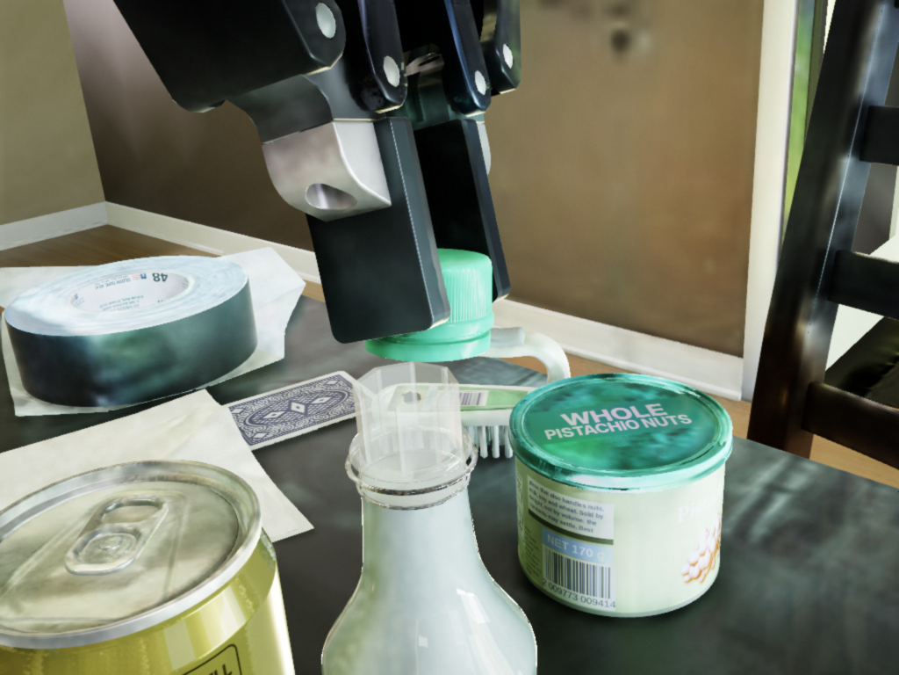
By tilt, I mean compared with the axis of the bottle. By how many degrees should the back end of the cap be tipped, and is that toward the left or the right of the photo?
4°, toward the left.
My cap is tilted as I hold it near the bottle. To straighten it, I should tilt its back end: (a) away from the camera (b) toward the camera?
b
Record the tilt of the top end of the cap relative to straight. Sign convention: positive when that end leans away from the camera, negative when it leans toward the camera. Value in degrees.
9°
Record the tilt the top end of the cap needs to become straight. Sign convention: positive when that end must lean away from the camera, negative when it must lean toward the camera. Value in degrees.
-9°
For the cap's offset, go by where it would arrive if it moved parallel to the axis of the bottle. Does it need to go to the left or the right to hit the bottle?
left
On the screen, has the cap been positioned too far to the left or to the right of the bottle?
It has been positioned too far to the right.
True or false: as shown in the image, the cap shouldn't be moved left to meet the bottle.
False
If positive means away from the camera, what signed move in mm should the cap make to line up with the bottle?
-5.7 mm
